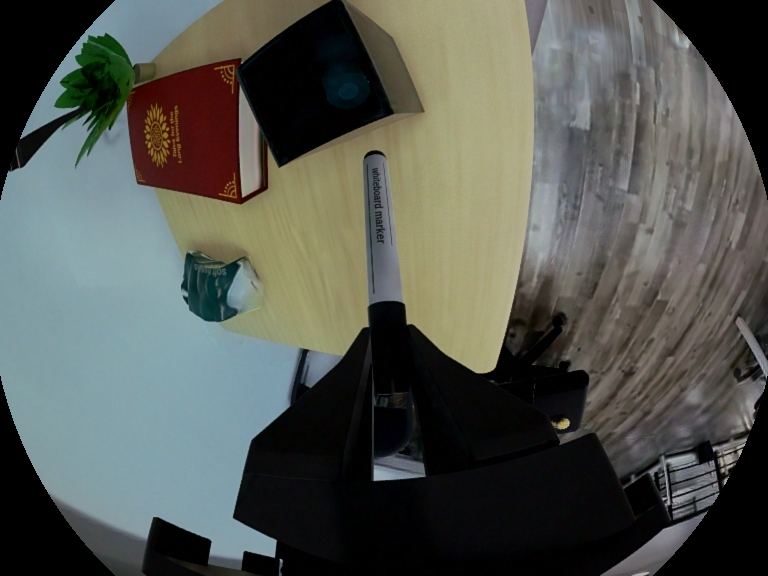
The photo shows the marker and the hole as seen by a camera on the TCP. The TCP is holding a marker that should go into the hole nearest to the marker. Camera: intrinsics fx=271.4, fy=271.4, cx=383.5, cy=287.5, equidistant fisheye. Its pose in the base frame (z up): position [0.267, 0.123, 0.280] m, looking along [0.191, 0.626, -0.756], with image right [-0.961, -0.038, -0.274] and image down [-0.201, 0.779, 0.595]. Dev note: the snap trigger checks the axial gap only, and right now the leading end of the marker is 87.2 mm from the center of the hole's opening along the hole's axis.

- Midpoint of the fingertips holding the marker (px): (388, 336)
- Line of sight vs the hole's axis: 29.4 degrees
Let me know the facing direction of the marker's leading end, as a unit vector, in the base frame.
[0.33, -0.46, -0.83]
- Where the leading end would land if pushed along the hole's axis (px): (349, 97)
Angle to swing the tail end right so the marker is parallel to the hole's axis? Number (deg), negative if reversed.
10.5
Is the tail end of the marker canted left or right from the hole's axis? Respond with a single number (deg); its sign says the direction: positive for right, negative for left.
-10.5
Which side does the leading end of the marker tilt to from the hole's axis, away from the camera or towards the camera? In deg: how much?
Away, 6.7 degrees
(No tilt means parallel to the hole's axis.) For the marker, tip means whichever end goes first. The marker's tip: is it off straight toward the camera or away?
Away, by 6.7°.
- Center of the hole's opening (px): (348, 91)
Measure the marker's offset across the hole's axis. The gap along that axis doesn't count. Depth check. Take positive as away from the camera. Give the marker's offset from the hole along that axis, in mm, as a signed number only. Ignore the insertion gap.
+6.4
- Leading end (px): (374, 157)
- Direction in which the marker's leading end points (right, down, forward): [-0.07, -0.91, 0.40]
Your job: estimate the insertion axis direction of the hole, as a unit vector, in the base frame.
[0.50, -0.49, -0.71]
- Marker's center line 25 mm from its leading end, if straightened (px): (385, 183)
